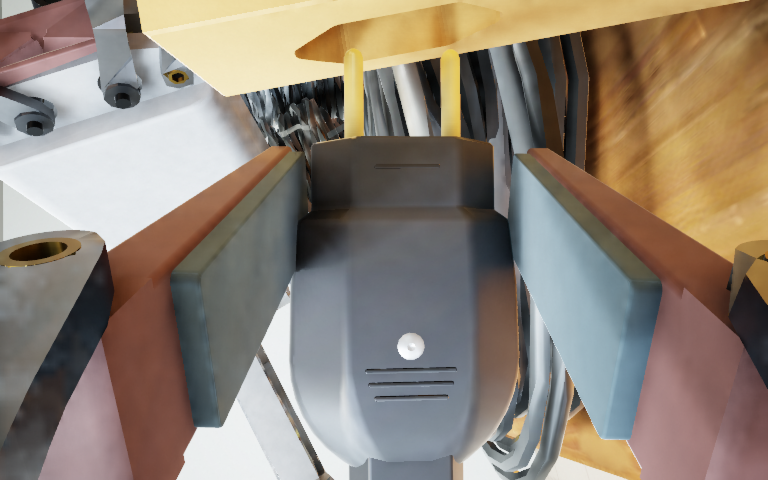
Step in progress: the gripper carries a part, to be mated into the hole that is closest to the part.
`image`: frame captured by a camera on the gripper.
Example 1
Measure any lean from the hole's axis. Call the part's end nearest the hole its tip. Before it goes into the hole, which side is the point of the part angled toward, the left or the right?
It's angled toward the right.
